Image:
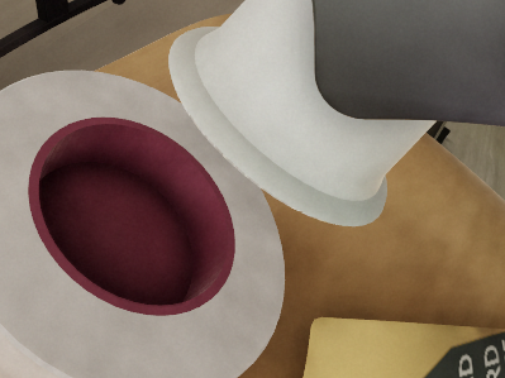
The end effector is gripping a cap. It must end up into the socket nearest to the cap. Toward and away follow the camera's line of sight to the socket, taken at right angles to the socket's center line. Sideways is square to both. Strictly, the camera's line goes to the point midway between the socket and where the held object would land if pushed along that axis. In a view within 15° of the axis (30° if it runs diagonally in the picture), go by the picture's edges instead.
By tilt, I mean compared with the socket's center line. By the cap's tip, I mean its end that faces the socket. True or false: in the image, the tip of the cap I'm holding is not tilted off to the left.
True
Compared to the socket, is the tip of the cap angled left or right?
Right.
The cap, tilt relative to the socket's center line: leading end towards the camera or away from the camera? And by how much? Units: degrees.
towards, 0.7°
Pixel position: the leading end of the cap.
(287, 117)
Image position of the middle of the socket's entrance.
(141, 205)
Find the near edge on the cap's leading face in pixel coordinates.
(237, 173)
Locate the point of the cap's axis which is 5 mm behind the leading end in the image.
(308, 94)
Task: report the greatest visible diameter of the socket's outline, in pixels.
210 px
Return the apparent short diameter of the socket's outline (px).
156 px
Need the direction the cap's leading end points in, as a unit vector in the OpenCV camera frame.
[-0.54, 0.44, 0.71]
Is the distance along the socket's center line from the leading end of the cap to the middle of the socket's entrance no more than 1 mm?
no
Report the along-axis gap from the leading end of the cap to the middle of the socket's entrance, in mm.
33.1 mm
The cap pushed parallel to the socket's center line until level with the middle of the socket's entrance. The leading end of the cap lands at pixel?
(170, 224)
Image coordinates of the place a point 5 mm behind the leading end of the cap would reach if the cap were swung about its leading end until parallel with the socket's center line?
(311, 96)
